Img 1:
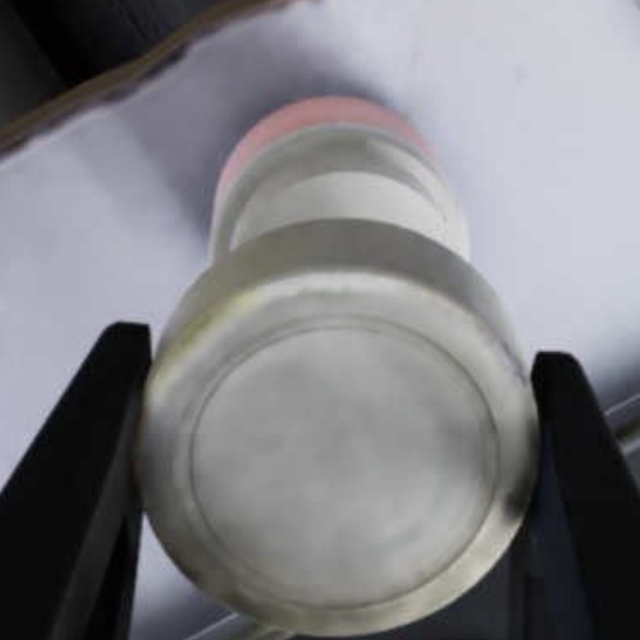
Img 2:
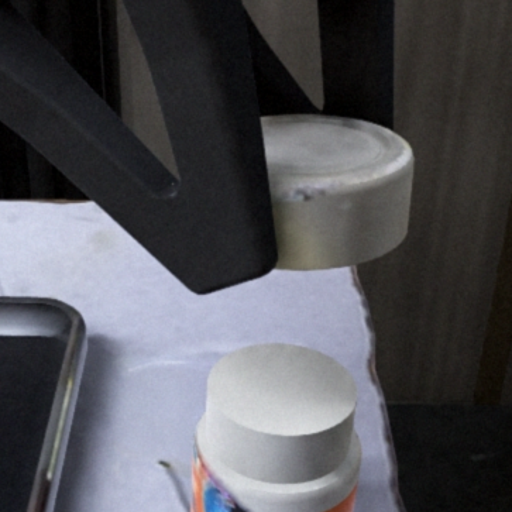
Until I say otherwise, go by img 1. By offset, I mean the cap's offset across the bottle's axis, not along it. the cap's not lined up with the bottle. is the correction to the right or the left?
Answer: to the right
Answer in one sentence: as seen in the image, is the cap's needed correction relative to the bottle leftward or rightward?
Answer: Its needed correction is rightward.
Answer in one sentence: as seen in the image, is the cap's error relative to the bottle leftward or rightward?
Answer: Its error is leftward.
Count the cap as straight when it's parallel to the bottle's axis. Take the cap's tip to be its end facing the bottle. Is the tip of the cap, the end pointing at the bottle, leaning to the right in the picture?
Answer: Yes
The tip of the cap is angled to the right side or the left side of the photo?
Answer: It is angled to the right side.
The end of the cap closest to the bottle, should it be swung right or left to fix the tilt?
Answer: It should be swung left.
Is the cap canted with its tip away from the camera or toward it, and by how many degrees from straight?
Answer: Tip toward the camera, 4°
